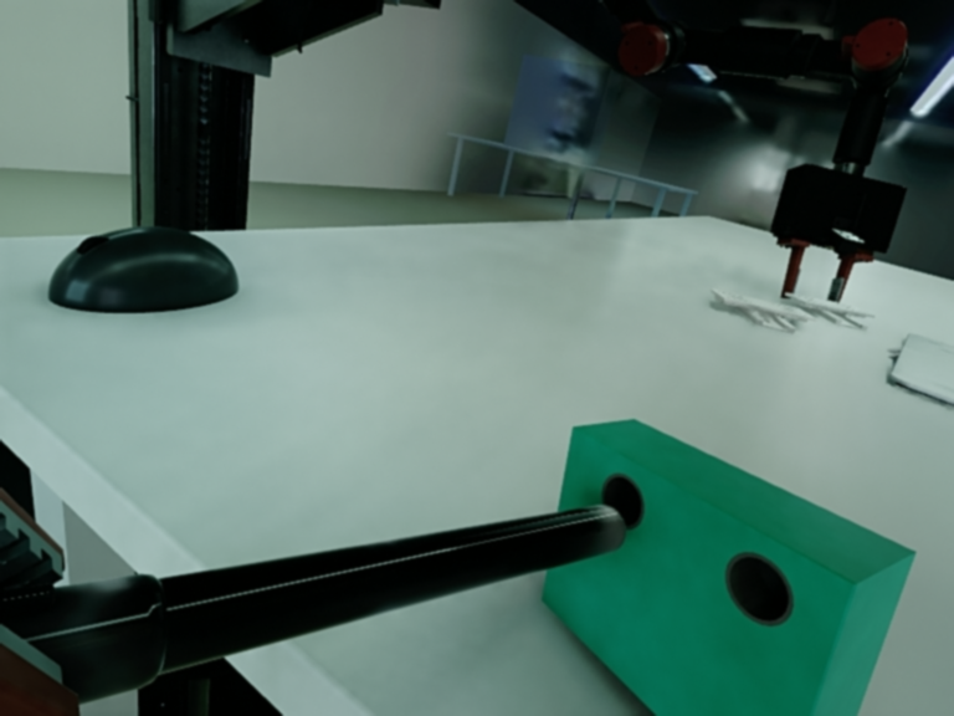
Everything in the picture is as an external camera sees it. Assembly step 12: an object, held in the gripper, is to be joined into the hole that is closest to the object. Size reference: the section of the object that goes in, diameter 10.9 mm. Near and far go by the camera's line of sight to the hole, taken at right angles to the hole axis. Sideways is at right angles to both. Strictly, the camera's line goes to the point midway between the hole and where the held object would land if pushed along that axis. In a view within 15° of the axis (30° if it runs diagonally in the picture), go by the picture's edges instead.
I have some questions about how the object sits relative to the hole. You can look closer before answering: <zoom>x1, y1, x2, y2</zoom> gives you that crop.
<zoom>500, 400, 730, 630</zoom>
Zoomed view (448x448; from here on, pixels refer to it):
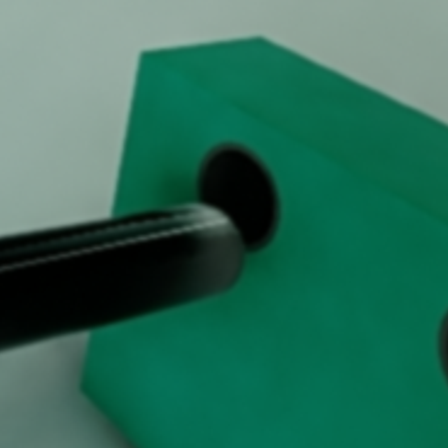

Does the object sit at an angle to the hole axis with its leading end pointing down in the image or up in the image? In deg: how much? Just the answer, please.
down, 2°

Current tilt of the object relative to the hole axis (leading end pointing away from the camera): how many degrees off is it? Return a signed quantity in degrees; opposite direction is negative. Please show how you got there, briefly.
If it were straight, the object would be seen about 47° from end-on
It's seen about 36° from end-on
Its rear end leans 47 - 36 = 11° towards the camera, so its leading end points away from the camera
Answer: 11

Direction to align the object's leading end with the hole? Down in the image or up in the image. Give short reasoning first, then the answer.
Leading end at (212,247), hole at (237,196)
Gap along the axis ≈ 6.4 mm
Pushed straight in, it lands at (248,237)
Its miss has a component of 42.9 px down in the image
Scale that way ≈ 8.38 px/mm
Offset = 42.9 / 8.38 = 5.1 mm
Answer: up

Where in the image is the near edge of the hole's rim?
(270,187)

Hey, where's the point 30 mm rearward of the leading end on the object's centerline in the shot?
(43,284)

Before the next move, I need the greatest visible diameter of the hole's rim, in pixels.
98 px

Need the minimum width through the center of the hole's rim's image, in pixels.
67 px

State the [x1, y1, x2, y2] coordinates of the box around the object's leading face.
[176, 202, 251, 293]

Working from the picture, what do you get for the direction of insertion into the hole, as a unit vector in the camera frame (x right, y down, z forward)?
[0.84, -0.03, 0.54]

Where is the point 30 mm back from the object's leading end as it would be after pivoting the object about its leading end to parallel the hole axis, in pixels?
(14,301)

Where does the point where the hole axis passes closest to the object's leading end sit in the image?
(201,205)
